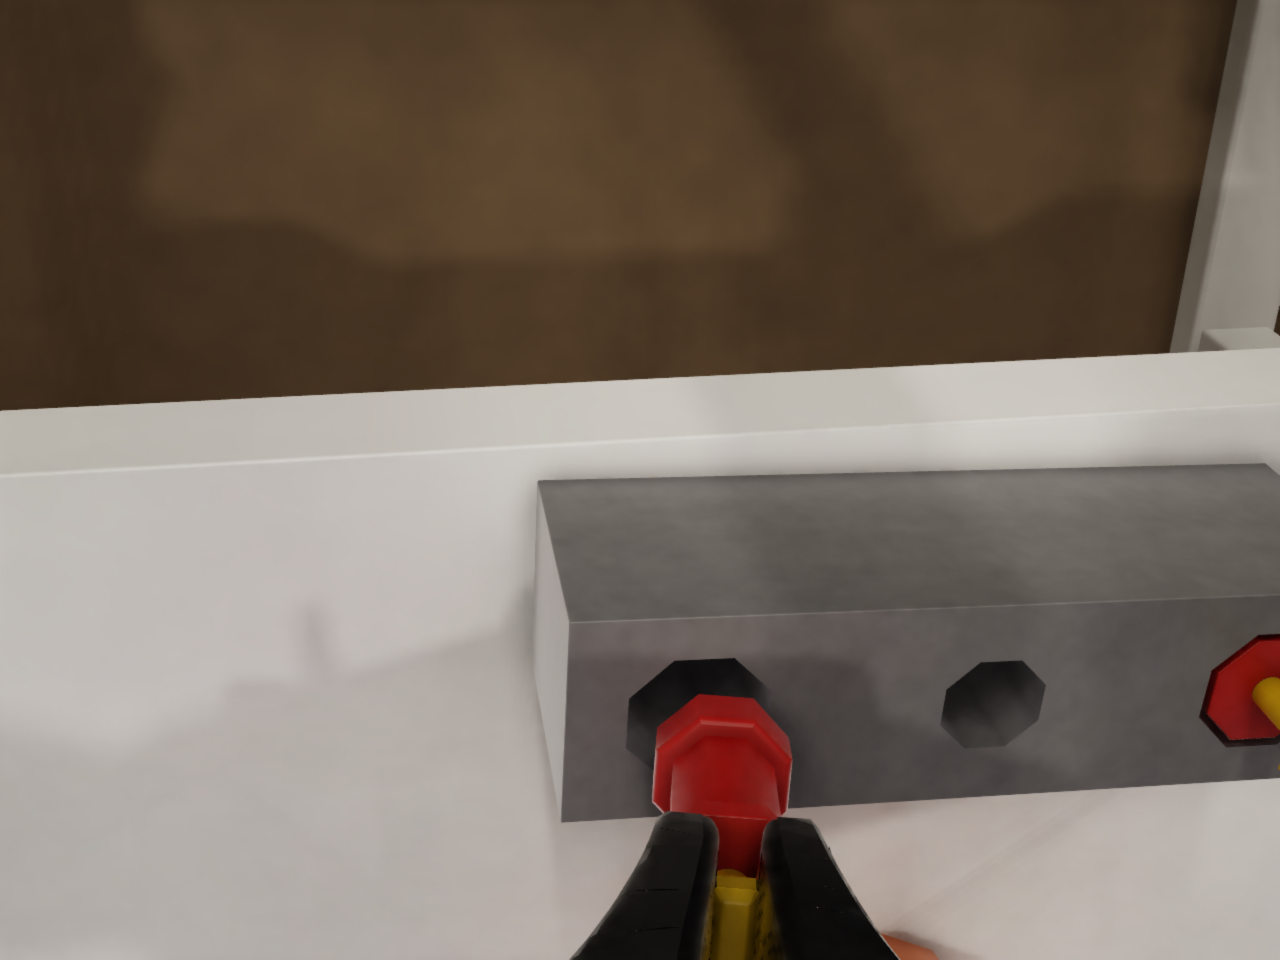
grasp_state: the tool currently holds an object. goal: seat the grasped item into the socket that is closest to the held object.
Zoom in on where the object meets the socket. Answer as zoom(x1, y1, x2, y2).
zoom(480, 440, 1000, 960)
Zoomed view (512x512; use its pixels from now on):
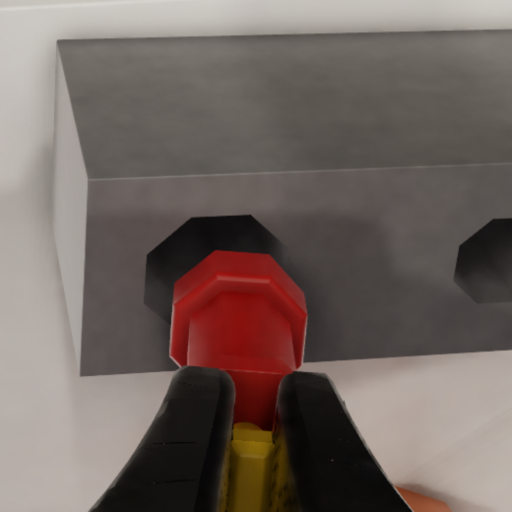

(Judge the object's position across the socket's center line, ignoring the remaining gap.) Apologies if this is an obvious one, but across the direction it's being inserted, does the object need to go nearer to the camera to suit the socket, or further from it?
nearer

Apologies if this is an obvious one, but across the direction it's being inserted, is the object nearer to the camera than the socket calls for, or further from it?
further

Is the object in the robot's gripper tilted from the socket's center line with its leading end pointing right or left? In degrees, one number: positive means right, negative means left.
6

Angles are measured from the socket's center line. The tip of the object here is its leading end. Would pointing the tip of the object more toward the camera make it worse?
No

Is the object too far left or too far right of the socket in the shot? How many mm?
Right, 1.4 mm

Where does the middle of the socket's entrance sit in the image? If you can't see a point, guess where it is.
[215, 275]

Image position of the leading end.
[236, 310]

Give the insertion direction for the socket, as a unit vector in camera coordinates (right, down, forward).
[-0.16, -0.46, 0.87]

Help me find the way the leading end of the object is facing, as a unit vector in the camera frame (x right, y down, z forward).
[0.03, -0.22, 0.97]

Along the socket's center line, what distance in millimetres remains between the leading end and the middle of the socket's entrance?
6.0 mm

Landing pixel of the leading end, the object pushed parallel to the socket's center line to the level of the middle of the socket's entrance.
[228, 285]

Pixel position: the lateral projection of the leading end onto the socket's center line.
[223, 300]

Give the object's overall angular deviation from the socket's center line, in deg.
18 deg
